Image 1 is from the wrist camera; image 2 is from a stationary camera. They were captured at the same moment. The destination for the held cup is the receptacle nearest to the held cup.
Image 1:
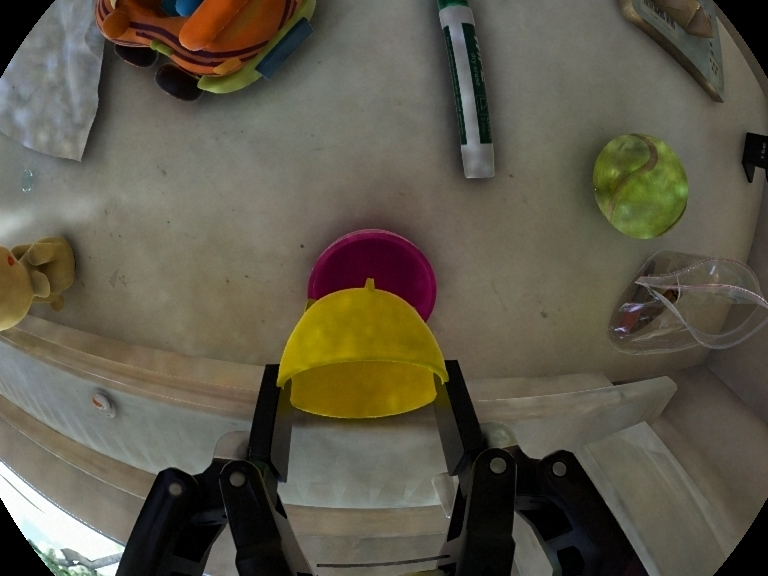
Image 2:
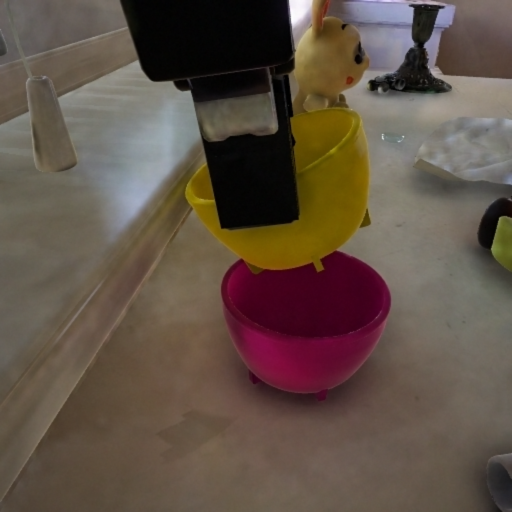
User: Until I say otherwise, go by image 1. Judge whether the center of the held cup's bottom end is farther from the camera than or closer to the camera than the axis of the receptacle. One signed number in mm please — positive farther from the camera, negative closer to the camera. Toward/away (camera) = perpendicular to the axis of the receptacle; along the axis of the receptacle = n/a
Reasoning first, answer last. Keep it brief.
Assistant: Image 1: leading end at [359, 314], receptacle at [372, 297]
Image 2: leading end at [307, 240], receptacle at [305, 285]
Let g be the gap along the axis, d the offset away from image 1's camera, and s the offset to the right in image 1
s ≈ -6.1 mm
In image 1 it looks 5.9 mm out along the axis: 0.44 g + 0.89 d + 0.05 s = 5.9
In image 2 it looks 15.7 mm out along the axis: 0.82 g - 0.1 d - 0.56 s = 15.7
Solving: g = 14.9 mm, d = -0.4 mm
Final answer: -0.4
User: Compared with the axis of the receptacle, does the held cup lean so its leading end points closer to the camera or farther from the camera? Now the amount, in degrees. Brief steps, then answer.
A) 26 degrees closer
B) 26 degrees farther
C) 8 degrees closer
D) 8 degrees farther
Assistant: If it were straight, the held cup would be seen about 29° from end-on
It's seen about 55° from end-on
Its tail end leans 55 - 29 = 26° farther from the camera, so its leading end points closer to the camera
Final answer: A
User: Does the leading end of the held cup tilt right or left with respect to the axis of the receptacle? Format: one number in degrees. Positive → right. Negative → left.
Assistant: 2
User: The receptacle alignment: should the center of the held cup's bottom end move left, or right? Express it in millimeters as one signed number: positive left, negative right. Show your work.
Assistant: Leading end at [359, 314], receptacle at [372, 297]
Gap along the axis ≈ 14.9 mm
Pushed straight in, it lands at [359, 298]
Its miss has a component of 13.7 px left
Scale that way ≈ 2.24 px/mm
Offset = 13.7 / 2.24 = 6.1 mm
Final answer: -6.1
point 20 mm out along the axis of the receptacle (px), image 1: [376, 320]
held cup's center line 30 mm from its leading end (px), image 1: [362, 384]
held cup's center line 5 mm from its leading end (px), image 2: [302, 228]
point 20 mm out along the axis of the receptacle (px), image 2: [310, 235]
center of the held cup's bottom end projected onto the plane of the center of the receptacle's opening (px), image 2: [304, 276]
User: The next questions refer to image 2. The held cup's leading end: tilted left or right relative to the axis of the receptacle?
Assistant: right
